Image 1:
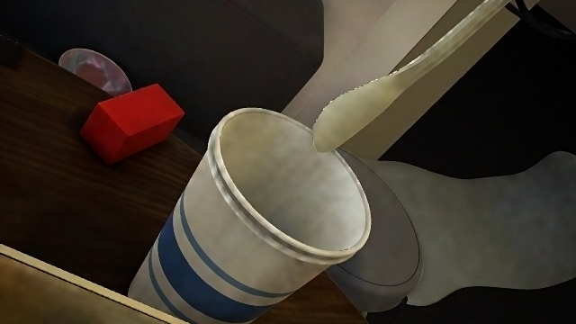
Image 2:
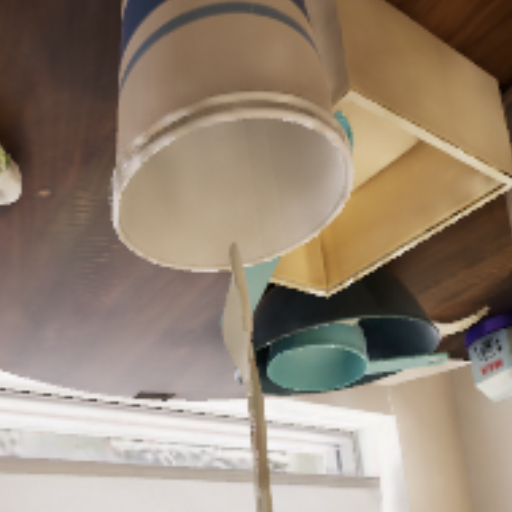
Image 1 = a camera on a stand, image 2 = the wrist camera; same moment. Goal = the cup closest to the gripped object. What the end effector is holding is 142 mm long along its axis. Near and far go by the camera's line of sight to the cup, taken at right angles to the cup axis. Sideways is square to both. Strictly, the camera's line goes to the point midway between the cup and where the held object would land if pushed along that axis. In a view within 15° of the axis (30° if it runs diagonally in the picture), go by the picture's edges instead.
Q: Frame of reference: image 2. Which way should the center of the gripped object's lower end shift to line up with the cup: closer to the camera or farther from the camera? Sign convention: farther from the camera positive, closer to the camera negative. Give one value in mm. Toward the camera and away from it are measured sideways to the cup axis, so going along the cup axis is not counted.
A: -4
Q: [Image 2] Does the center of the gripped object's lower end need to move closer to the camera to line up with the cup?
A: yes
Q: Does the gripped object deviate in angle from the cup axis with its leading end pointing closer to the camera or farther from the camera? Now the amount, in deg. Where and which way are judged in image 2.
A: 22° farther
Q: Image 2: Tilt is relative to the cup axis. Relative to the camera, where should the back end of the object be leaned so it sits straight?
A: Away from the camera
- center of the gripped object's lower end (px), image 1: (317, 150)
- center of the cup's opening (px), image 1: (297, 176)
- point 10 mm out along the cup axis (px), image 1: (309, 162)
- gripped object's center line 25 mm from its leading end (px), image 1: (360, 115)
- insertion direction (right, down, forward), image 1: [-0.57, 0.63, 0.53]
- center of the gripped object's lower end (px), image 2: (236, 261)
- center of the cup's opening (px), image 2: (229, 207)
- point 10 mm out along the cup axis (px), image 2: (232, 232)
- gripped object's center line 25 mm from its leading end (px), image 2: (242, 309)
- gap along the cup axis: 20 mm
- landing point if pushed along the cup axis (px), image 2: (230, 213)
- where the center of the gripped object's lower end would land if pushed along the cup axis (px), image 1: (292, 177)
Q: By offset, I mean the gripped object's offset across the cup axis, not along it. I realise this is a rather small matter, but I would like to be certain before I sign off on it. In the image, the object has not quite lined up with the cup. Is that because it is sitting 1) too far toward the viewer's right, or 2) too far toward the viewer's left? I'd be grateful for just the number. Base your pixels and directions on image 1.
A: 2
